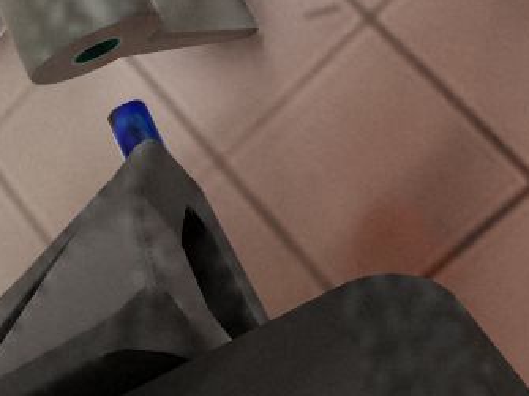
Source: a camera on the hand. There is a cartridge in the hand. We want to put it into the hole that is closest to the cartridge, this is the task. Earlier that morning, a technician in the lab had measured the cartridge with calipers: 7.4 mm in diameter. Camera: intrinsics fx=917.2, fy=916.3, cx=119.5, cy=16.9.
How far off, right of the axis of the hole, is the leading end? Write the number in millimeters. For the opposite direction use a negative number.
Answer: -0.1
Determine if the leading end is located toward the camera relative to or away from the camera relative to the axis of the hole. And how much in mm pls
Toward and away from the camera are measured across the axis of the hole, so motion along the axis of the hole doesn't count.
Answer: toward, 2.0 mm
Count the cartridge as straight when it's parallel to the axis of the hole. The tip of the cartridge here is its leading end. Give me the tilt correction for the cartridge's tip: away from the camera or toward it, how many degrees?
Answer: Toward the camera, 8.6°
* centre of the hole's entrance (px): (97,51)
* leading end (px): (124,109)
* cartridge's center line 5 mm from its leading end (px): (136,133)
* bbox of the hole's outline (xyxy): [74, 38, 119, 63]
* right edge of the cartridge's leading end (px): (143,99)
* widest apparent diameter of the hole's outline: 49 px
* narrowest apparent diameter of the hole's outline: 12 px
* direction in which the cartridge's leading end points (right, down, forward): [-0.40, -0.82, 0.41]
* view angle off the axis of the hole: 75.9°
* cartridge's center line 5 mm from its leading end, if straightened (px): (136,134)
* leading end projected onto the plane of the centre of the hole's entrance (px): (95,48)
